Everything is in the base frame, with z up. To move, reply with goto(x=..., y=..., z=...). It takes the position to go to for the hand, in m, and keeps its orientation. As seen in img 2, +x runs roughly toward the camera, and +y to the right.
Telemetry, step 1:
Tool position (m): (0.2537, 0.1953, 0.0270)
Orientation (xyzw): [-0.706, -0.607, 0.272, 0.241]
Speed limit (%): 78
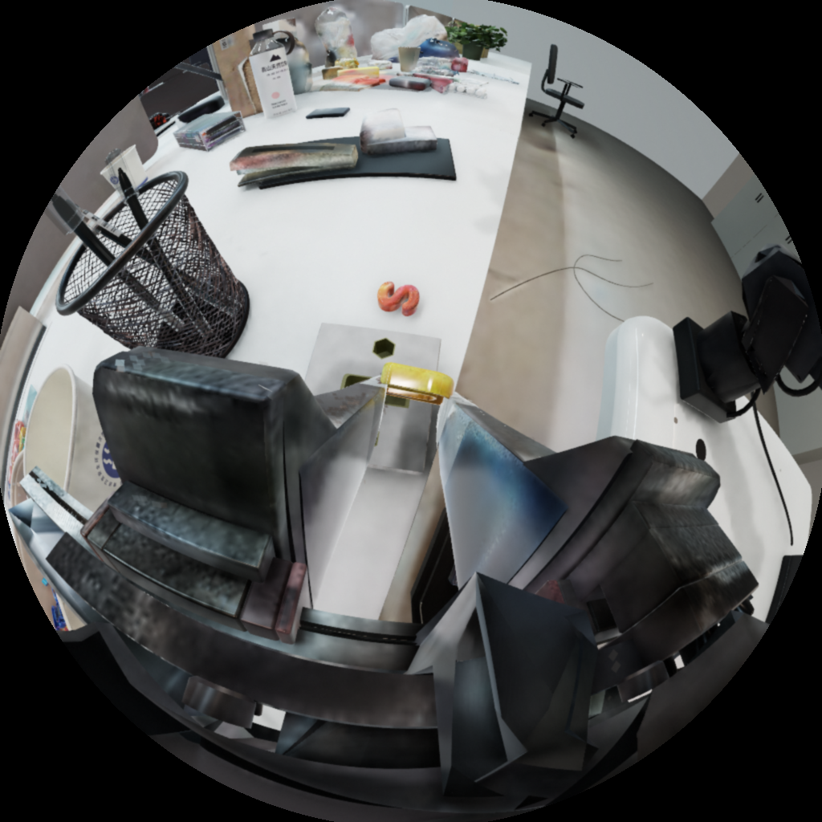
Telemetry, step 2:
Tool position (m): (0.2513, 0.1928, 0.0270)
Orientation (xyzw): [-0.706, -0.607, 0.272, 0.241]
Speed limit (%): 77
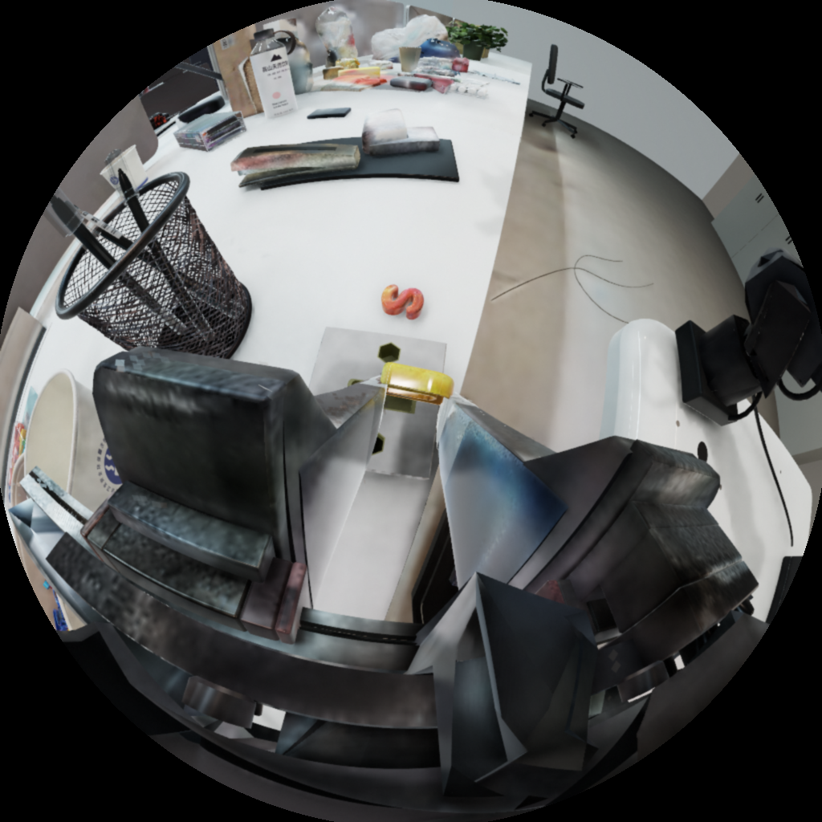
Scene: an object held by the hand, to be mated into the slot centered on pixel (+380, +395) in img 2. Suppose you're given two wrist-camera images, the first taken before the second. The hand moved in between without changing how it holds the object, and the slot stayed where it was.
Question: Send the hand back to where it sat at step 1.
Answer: goto(x=0.2537, y=0.1953, z=0.0270)
